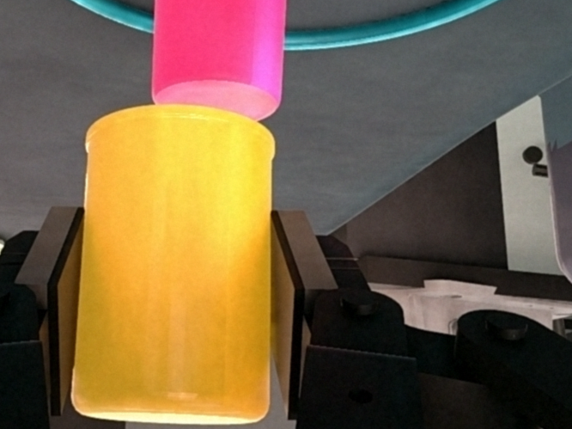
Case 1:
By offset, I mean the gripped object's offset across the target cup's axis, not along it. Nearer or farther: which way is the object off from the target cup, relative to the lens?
Nearer

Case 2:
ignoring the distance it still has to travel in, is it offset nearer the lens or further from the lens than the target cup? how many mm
nearer the lens, 14 mm

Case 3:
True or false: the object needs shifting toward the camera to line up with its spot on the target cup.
False

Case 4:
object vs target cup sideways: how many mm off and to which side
7 mm, left

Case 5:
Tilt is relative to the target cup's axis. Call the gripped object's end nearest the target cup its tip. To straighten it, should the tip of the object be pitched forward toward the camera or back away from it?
The tip should be pitched forward toward the camera.
